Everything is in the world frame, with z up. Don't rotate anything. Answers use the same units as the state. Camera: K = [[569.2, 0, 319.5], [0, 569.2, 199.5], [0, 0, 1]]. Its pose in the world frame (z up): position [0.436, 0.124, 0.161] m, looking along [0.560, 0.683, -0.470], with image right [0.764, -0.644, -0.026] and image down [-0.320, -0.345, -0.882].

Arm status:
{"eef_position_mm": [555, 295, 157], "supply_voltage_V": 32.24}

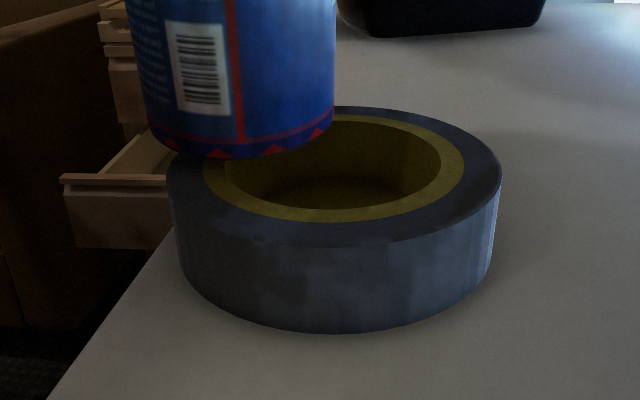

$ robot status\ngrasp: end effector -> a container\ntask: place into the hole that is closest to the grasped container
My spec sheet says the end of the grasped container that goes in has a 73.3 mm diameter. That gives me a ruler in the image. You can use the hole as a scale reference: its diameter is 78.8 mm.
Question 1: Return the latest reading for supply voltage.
32.24 V
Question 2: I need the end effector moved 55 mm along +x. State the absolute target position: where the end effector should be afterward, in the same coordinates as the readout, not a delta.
[610, 295, 157]
